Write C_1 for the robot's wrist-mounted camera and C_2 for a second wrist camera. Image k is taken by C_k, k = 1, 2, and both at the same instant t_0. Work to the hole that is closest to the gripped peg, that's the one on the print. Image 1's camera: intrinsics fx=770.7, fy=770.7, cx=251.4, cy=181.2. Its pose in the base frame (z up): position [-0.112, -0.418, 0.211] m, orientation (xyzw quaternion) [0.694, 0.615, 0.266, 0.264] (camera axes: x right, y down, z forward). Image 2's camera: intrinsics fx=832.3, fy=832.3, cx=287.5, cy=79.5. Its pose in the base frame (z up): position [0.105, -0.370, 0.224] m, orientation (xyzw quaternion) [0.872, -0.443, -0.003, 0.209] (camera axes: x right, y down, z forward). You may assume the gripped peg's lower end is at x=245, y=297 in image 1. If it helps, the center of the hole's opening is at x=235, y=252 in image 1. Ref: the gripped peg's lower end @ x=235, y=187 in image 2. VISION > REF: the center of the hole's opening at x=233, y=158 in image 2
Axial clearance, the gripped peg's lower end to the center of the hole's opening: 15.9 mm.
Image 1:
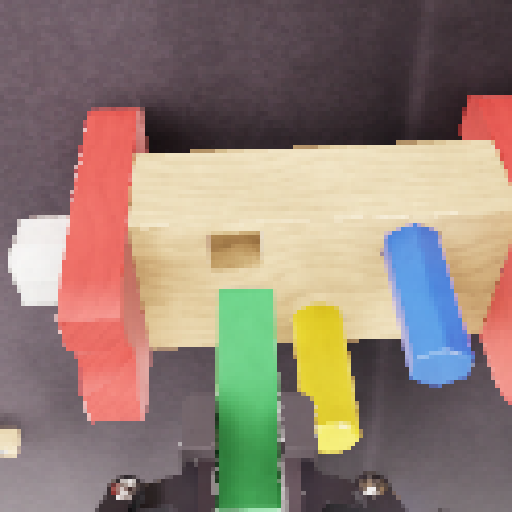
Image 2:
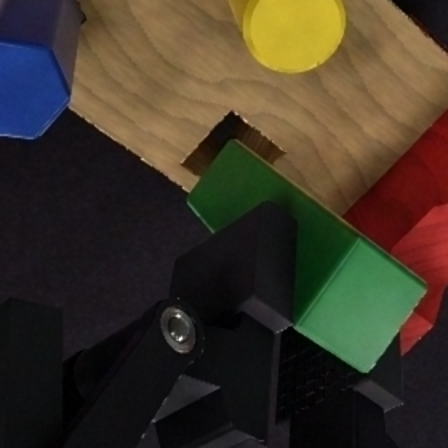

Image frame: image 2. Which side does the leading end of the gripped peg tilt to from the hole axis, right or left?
Left
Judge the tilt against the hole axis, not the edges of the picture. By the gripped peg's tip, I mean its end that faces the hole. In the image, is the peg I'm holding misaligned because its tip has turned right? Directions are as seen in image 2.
No
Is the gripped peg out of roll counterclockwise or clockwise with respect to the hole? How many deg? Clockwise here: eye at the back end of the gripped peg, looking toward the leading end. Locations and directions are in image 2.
Counterclockwise, 0.1 degrees
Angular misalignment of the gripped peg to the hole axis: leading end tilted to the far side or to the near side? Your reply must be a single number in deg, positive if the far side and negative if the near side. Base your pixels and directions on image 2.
7.8
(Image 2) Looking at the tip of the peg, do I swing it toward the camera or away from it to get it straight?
Toward
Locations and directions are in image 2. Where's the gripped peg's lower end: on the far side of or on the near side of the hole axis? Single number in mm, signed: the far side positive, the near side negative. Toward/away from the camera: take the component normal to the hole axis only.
-2
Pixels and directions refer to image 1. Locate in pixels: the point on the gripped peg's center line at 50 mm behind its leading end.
x=248, y=496
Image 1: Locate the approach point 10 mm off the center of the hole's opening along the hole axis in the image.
x=236, y=279
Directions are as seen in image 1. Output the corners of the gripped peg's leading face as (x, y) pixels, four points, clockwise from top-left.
x=216, y=287, x=274, y=286, x=273, y=307, x=219, y=308
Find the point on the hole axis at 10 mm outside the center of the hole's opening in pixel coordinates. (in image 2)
x=239, y=180
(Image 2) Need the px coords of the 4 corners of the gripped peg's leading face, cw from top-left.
x=230, y=134, x=286, y=176, x=240, y=239, x=182, y=199
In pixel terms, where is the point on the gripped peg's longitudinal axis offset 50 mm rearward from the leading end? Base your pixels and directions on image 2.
x=352, y=295
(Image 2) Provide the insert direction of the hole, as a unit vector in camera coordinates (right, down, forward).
[-0.18, -0.37, 0.91]
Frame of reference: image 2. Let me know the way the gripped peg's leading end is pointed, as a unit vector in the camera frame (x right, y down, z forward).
[-0.38, -0.18, 0.91]
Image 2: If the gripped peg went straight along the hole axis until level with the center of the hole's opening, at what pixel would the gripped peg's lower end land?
x=226, y=150
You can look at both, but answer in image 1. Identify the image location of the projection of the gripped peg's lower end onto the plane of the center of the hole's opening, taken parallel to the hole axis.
x=243, y=252
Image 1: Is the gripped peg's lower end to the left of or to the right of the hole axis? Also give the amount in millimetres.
Right, 2 mm
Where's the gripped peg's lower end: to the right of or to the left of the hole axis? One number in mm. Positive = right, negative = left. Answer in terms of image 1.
2
